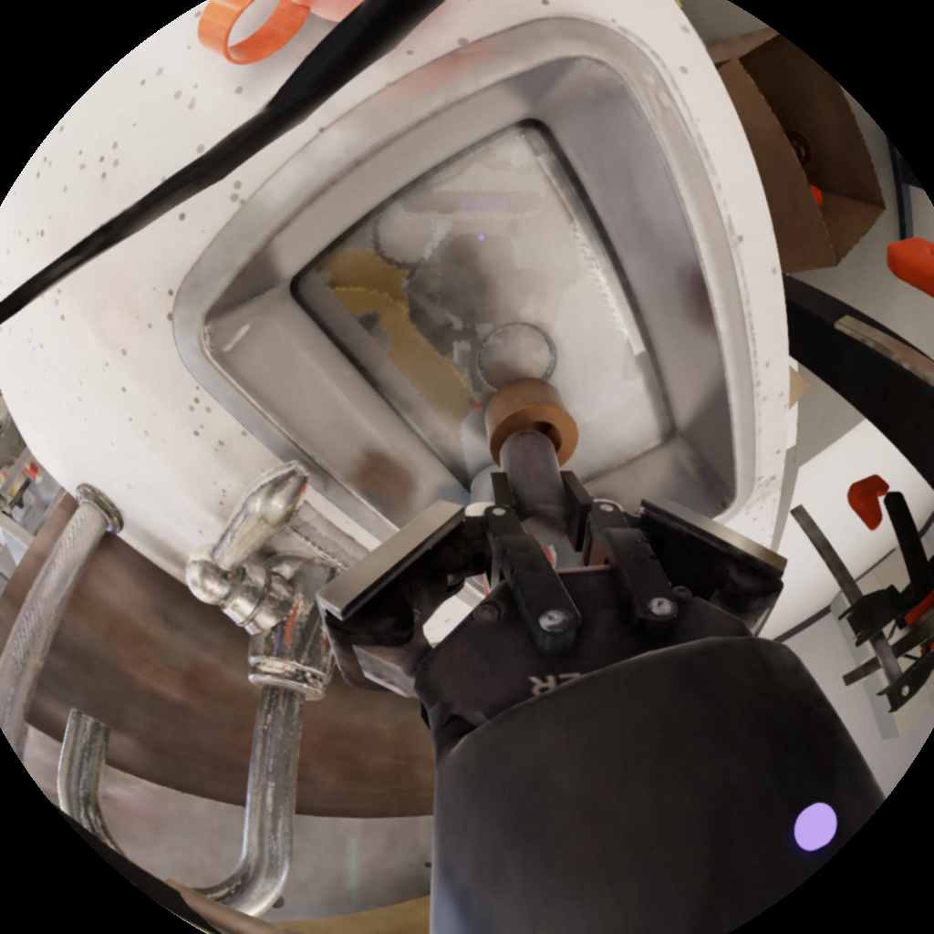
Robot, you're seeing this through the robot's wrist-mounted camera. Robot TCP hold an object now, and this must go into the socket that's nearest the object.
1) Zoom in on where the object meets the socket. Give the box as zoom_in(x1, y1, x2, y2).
zoom_in(420, 380, 610, 570)
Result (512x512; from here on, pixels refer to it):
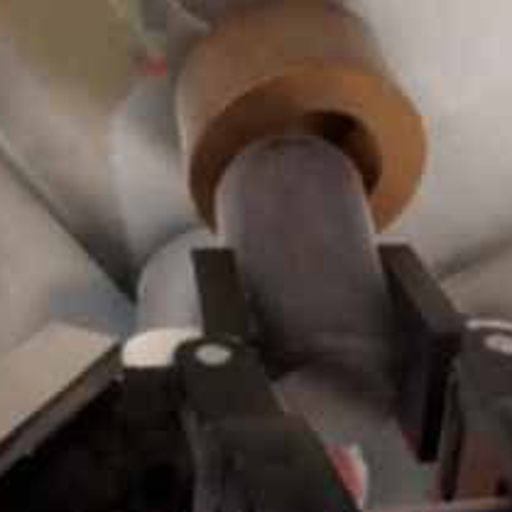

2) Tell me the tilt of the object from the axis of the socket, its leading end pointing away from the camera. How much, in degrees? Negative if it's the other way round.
0

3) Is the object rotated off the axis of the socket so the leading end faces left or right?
right

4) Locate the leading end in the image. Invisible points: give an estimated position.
[286, 183]

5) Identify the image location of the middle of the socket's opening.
[310, 171]

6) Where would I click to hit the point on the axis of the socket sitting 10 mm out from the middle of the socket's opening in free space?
[320, 204]

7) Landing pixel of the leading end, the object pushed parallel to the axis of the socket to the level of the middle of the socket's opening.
[285, 177]

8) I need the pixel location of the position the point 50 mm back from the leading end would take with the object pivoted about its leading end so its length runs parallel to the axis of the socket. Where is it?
[341, 383]
